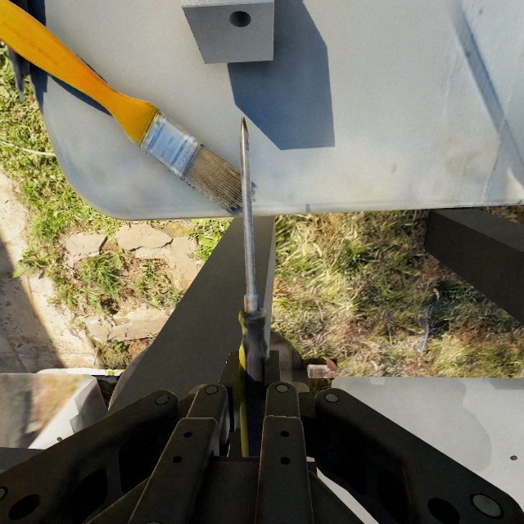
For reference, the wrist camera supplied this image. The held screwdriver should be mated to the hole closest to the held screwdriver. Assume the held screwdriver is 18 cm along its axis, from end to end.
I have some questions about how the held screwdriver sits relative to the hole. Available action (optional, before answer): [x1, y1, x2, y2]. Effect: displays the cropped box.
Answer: [120, 0, 360, 240]
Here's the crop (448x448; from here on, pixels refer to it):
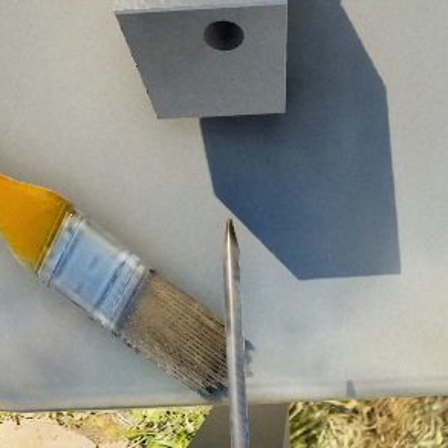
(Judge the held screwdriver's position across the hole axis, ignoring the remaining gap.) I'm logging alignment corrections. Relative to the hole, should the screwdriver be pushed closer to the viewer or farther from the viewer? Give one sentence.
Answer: It should be pushed closer to the viewer.
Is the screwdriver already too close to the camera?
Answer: No
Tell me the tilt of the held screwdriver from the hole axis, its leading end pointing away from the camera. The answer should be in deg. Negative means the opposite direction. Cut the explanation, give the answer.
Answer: -1
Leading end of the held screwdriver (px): (229, 219)
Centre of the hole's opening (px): (223, 36)
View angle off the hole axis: 57°
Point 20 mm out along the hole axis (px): (227, 133)
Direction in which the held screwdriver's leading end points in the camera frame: [-0.03, -0.99, -0.17]
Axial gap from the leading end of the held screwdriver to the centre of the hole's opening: 3.65 cm
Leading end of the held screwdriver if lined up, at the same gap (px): (230, 210)
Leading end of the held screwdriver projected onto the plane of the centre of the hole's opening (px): (222, 53)
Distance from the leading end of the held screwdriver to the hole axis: 0.56 cm
